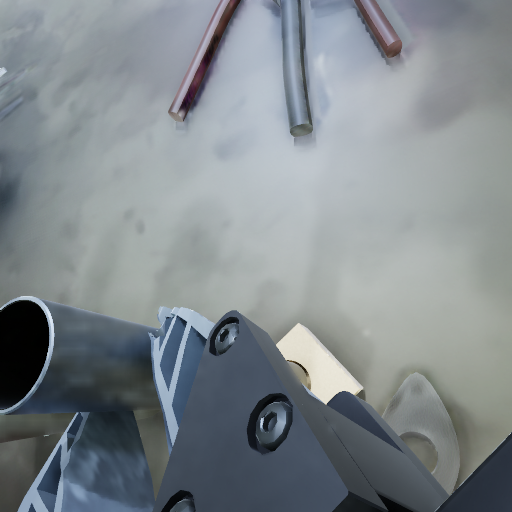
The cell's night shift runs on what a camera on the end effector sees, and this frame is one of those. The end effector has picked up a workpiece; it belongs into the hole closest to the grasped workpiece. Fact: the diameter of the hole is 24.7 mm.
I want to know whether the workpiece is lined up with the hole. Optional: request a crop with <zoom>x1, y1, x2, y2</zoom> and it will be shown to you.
<zoom>230, 350, 330, 450</zoom>
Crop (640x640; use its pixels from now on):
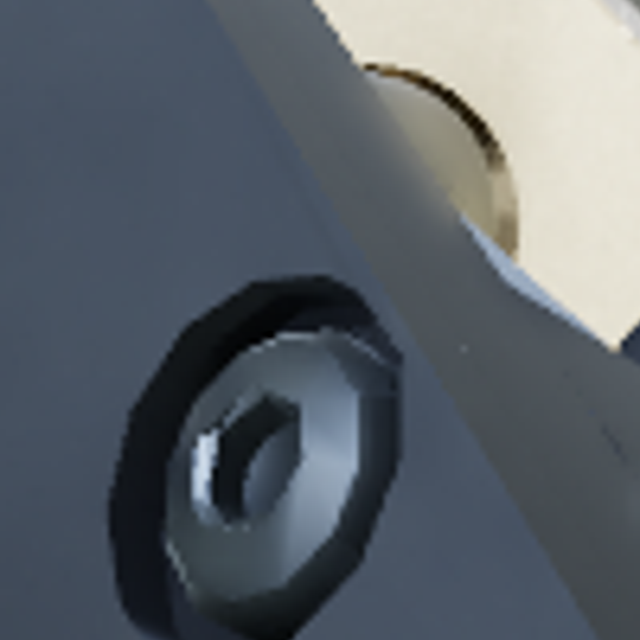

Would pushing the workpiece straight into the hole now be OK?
No. Tilt the workpiece's rear end 6° right and 3° down in the image, pivoting on its leading end. Then push it straight in.

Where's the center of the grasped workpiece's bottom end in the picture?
[370, 212]

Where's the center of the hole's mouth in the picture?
[373, 216]

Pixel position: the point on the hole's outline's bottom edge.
[377, 372]

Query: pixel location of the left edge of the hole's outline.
[232, 215]

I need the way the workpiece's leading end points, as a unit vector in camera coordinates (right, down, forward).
[0.40, 0.32, 0.86]

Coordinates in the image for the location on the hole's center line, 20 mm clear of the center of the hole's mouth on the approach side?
[315, 219]

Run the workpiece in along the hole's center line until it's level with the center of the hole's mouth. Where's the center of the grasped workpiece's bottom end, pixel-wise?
[377, 211]

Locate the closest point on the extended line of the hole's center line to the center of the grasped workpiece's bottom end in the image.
[366, 216]

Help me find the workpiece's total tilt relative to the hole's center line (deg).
7°
